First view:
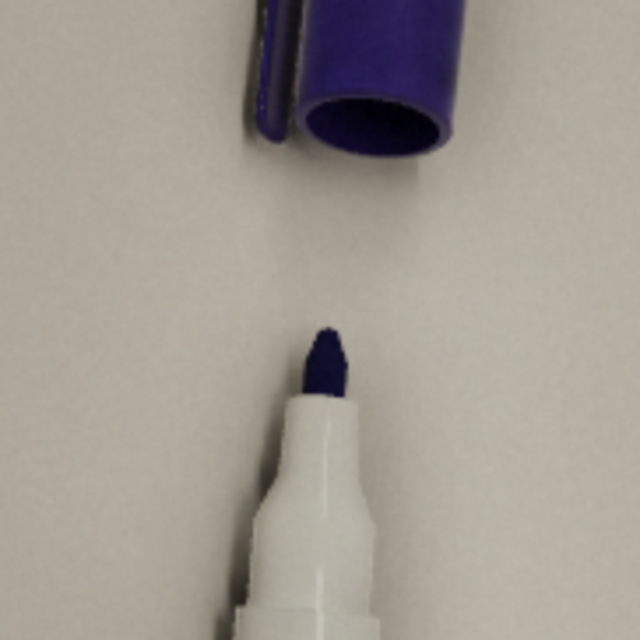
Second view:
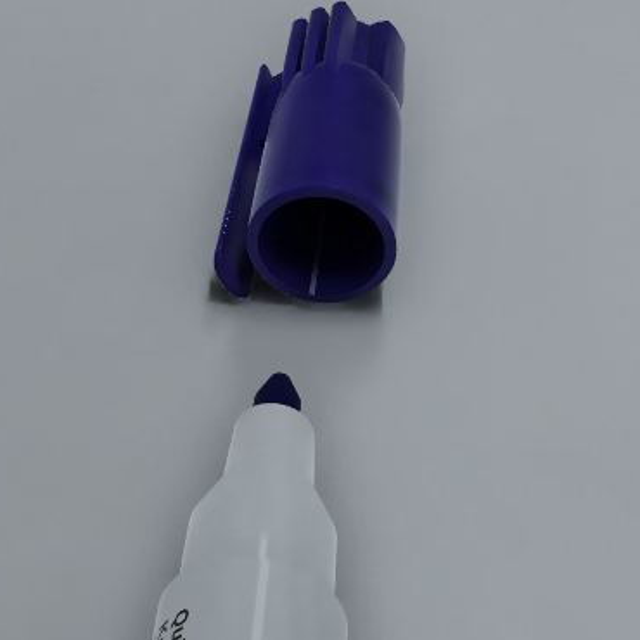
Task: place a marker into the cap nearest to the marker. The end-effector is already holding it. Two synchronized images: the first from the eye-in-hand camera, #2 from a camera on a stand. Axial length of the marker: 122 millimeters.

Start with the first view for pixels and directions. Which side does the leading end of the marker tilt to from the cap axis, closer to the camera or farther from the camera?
farther
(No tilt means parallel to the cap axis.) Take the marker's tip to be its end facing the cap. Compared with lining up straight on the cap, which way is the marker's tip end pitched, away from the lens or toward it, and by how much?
Away from the lens, 1.9°
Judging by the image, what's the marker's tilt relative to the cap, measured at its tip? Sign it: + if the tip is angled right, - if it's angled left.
-1.8°
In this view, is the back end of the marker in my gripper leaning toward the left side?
No
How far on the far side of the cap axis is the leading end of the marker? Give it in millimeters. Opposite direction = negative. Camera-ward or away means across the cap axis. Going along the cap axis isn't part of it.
0.3
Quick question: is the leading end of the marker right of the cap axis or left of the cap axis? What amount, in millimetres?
left, 2.3 mm
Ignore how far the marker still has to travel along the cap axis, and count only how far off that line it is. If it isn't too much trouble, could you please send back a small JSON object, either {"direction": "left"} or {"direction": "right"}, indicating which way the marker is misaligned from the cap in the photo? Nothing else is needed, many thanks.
{"direction": "left"}
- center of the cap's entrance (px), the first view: (372, 128)
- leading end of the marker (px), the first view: (328, 326)
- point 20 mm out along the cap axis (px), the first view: (350, 342)
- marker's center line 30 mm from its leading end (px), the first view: (307, 628)
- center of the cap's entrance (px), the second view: (321, 247)
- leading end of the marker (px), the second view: (280, 376)
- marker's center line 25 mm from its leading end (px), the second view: (256, 587)
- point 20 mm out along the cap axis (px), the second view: (303, 383)
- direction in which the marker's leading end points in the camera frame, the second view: [0.11, -0.54, 0.84]
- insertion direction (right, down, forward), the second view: [0.13, -0.57, 0.81]
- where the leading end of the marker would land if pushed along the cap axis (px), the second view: (299, 250)
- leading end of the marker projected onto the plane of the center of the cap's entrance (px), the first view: (349, 126)
